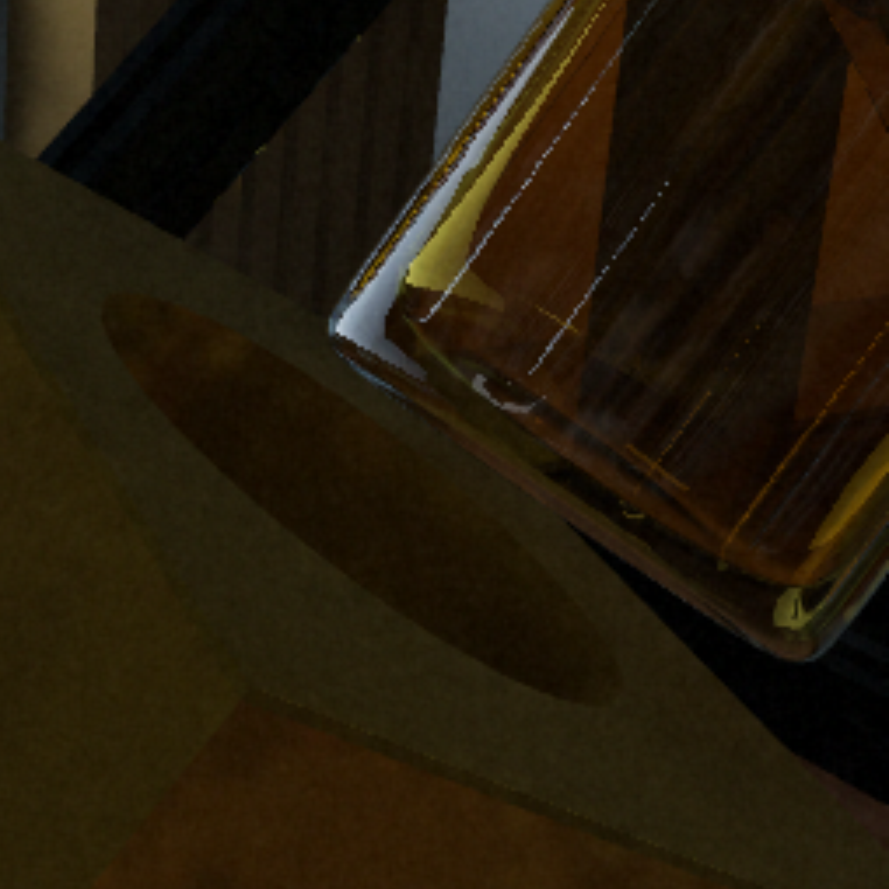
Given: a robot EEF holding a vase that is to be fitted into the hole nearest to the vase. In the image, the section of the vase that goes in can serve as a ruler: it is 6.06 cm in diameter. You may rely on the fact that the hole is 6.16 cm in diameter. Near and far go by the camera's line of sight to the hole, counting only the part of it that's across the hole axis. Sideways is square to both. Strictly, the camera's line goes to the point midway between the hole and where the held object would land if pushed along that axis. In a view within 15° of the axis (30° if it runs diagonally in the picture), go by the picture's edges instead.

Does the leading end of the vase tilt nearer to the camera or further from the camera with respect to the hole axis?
Nearer
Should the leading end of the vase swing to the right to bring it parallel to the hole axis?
No
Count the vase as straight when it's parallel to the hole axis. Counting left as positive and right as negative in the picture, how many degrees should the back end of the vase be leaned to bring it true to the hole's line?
-2.9°
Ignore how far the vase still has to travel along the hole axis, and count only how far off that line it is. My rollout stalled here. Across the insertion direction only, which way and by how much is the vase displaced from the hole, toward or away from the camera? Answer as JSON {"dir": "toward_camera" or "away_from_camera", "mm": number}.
{"dir": "away_from_camera", "mm": 21}
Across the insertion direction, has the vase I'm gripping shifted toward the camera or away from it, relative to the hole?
It has shifted away from the camera.
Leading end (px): (545, 500)
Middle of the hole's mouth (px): (358, 481)
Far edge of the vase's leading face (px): (535, 501)
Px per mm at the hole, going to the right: 10.4
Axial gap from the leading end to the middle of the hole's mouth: 6 mm
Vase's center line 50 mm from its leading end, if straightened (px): (865, 115)
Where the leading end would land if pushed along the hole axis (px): (509, 545)
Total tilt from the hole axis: 11.5°
